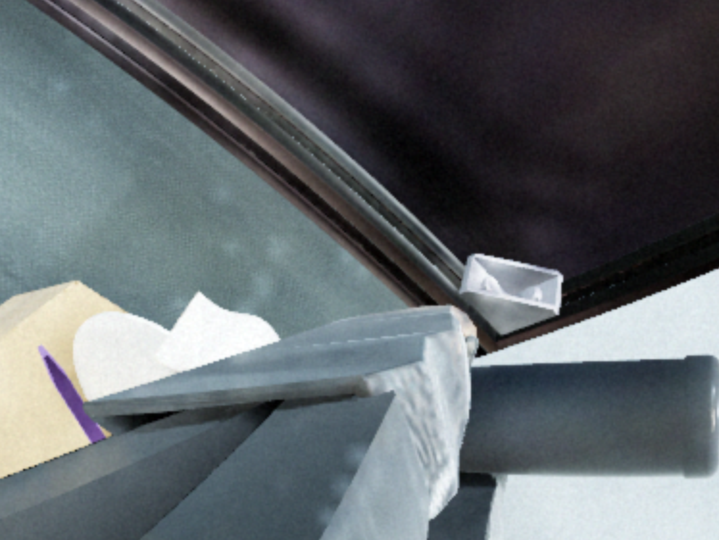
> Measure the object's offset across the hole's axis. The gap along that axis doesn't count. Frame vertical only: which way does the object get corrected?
Toward the bottom
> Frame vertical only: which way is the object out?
Toward the top
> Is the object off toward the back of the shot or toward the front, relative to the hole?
Toward the front
